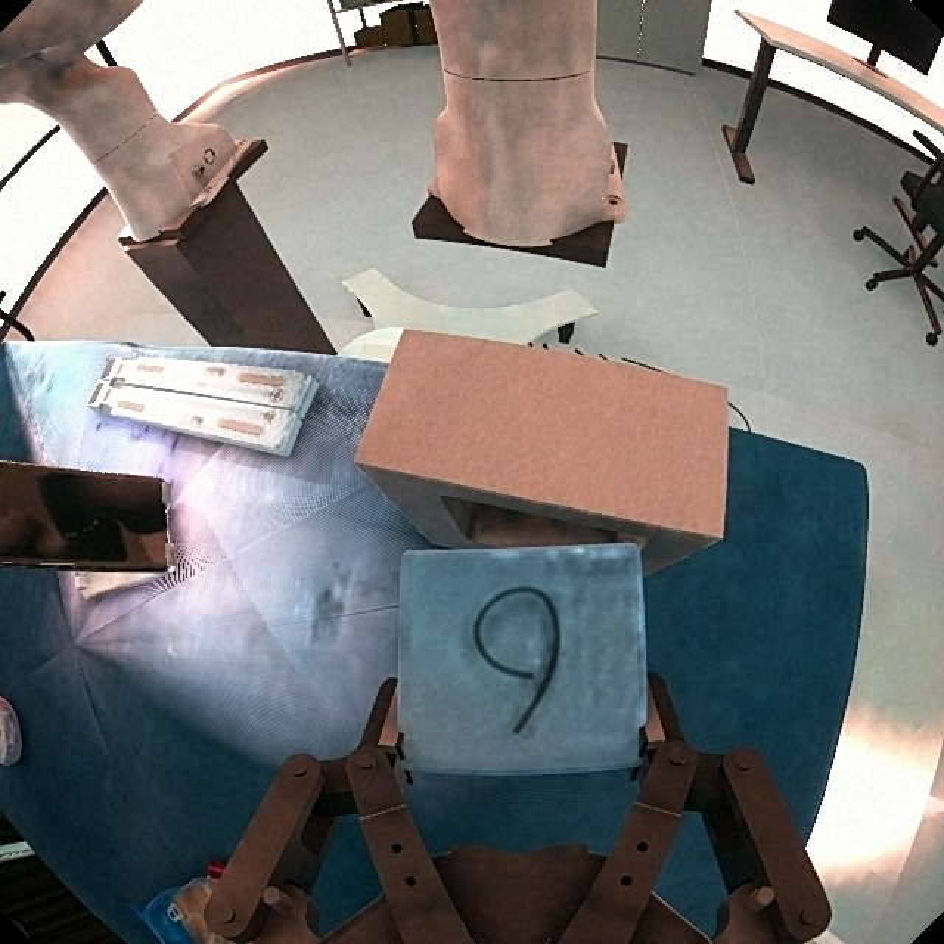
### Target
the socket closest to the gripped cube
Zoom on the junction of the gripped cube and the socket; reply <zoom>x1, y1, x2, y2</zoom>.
<zoom>260, 440, 700, 880</zoom>
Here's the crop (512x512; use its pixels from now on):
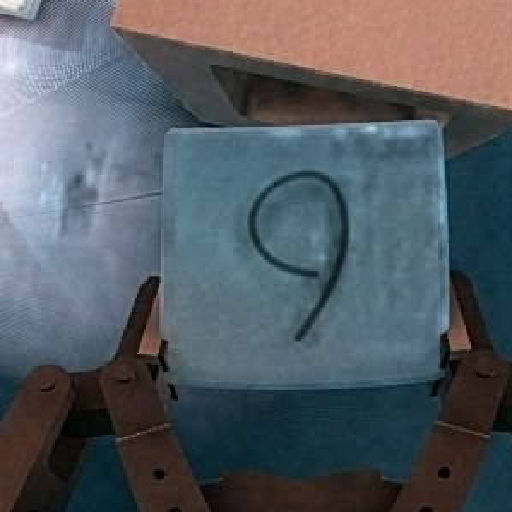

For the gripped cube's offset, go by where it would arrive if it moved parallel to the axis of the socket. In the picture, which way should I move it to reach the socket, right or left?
right

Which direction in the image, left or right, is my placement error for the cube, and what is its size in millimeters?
Left, 6.0 mm

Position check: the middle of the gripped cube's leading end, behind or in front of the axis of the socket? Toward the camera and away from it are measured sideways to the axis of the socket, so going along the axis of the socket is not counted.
In front

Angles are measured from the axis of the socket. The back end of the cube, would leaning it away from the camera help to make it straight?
No

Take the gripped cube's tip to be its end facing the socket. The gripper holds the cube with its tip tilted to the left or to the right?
The tip is tilted to the left.

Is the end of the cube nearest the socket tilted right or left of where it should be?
left

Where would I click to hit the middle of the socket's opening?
[327, 116]

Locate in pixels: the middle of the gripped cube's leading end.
[303, 138]

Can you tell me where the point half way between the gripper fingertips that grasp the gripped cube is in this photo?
[304, 281]

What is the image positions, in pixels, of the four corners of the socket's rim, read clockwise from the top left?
[207, 62], [459, 115], [407, 151], [238, 115]

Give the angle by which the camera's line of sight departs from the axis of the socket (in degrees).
78 degrees

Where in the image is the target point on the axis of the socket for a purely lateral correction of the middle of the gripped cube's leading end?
[320, 149]

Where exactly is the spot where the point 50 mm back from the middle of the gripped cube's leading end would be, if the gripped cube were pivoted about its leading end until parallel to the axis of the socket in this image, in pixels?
[264, 295]

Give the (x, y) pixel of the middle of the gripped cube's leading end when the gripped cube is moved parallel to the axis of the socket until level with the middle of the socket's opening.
[312, 101]
